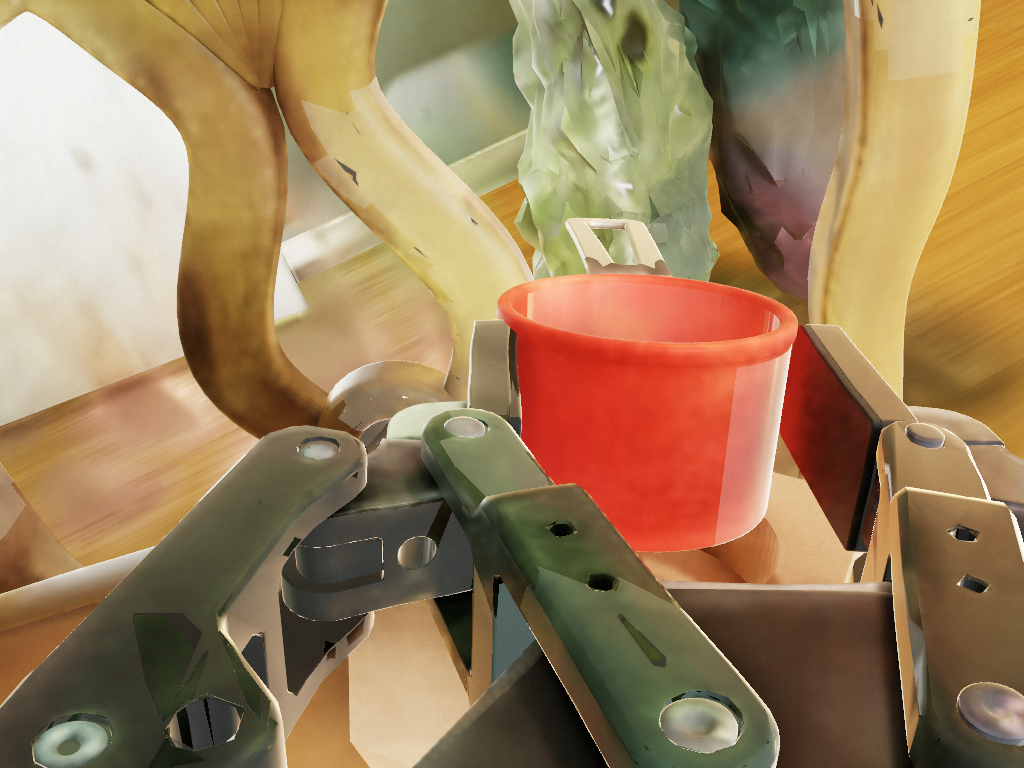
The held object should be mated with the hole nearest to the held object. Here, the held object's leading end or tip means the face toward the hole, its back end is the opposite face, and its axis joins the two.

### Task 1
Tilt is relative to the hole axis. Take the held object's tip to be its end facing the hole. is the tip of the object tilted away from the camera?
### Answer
no
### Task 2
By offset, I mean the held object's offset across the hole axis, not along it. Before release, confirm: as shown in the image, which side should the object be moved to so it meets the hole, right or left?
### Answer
Right
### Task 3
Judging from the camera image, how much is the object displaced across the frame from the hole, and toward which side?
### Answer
2.4 mm toward the left
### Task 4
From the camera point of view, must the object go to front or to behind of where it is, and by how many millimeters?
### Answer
To front, 2.2 mm
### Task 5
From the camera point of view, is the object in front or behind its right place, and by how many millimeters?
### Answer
Behind, 2.2 mm
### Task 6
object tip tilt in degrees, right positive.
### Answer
2
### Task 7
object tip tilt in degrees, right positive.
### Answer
2
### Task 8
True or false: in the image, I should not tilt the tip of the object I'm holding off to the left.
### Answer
False
